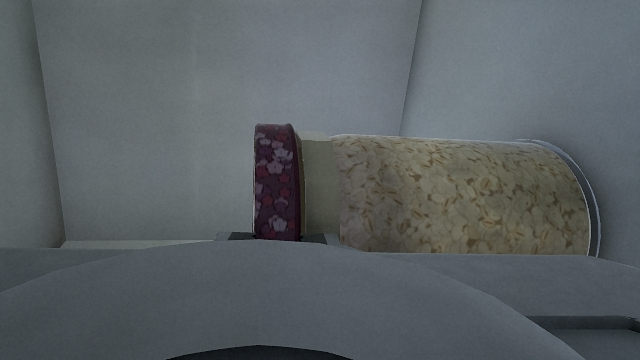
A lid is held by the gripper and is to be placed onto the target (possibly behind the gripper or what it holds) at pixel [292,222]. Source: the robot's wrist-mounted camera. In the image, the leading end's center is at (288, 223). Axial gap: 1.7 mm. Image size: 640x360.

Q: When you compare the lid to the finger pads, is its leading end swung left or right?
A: Right

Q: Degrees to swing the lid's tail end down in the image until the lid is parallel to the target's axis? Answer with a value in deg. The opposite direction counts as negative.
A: -1

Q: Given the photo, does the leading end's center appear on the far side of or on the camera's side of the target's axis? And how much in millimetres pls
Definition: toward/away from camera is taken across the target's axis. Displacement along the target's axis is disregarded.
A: Unclear from this view: somewhere between 10.0 mm to the camera's side and 8.0 mm to the far side. I'd look again from closer, or from another side.

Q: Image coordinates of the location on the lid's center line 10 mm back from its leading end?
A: (269, 223)

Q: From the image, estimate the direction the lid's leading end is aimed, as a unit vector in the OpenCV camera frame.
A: [0.98, 0.02, 0.18]

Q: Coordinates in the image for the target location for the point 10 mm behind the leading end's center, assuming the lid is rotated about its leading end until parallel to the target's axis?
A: (269, 223)

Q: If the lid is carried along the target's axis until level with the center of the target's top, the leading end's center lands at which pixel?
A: (291, 223)
